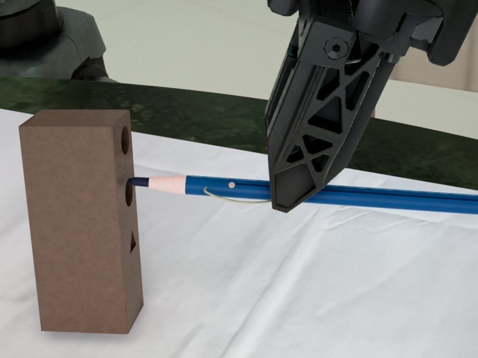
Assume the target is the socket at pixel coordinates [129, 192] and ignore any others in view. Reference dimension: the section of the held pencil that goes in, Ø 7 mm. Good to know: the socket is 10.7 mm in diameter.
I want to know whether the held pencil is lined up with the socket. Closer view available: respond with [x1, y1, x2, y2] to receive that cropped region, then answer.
[80, 130, 190, 240]
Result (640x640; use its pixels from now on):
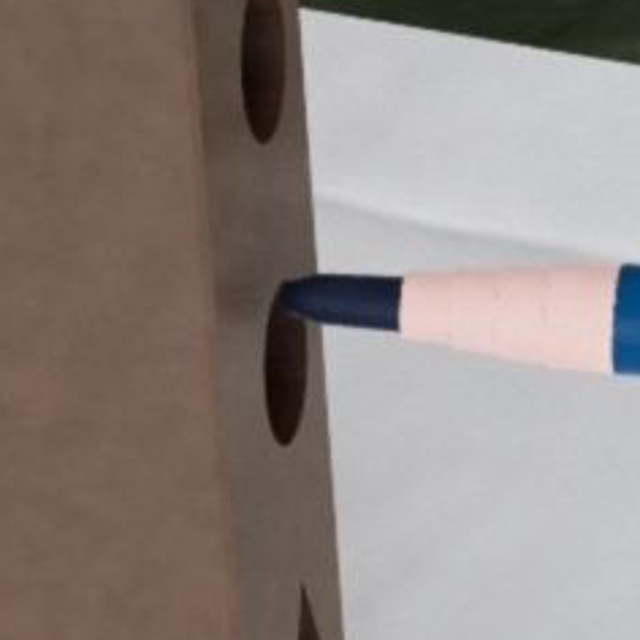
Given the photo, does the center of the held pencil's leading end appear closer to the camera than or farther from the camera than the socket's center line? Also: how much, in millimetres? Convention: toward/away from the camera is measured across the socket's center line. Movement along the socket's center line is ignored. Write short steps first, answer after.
Leading end at x=278, y=295, socket at x=286, y=363
Gap along the axis ≈ 1.1 mm
Pushed straight in, it lands at x=260, y=295
Its miss has a component of 26.3 px closer to the camera
Scale that way ≈ 4.16 px/mm
Offset = 26.3 / 4.16 = 6.3 mm
So: closer, 6.3 mm
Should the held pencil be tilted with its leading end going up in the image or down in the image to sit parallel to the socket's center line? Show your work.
Leading end at x=278, y=295
20 mm back along its center line: x=596, y=318
If it were straight, that would be at x=592, y=300
The difference has a component of 17.4 px down in the image
At about 16.11 px/mm, that's 17.4 / 16.11 = 1.1 mm
Its tail end leans asin(1.1 / 20) = 3° that way, so its leading end points up in the image
So: down
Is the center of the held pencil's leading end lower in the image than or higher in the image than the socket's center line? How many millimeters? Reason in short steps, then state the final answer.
Leading end at x=278, y=295, socket at x=286, y=363
Gap along the axis ≈ 1.1 mm
Pushed straight in, it lands at x=260, y=295
Its miss has a component of 67.2 px up in the image
Scale that way ≈ 15.87 px/mm
Offset = 67.2 / 15.87 = 4.2 mm
So: higher, 4.2 mm
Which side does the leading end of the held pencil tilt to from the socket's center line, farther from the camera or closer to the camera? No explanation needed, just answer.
closer
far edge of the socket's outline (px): x=307, y=363
